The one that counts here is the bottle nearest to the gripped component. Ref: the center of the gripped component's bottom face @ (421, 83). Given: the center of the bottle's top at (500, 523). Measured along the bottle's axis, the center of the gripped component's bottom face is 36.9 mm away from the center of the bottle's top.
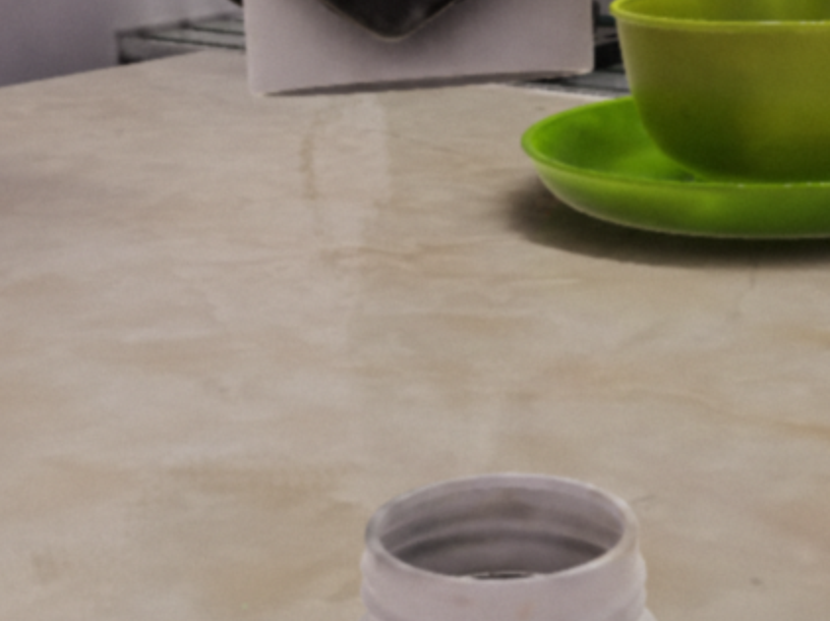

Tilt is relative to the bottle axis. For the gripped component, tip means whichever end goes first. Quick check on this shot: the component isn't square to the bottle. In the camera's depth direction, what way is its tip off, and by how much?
Toward the camera, 11°
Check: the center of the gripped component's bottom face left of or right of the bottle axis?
left
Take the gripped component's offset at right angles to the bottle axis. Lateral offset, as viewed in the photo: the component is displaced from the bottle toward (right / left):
Left
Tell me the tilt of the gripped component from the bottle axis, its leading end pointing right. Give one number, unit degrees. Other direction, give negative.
1
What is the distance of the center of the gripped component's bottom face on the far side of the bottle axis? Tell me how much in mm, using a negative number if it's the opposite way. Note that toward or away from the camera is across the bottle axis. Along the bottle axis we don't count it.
8.2
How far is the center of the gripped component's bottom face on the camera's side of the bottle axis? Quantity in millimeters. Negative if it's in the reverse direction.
-8.2
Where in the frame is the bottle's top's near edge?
(505, 584)
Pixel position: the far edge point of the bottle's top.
(496, 470)
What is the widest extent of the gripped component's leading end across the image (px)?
346
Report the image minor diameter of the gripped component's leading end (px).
14
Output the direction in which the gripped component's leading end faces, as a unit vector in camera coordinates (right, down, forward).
[0.07, 0.96, 0.27]
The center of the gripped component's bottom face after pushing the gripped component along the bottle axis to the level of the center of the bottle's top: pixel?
(439, 490)
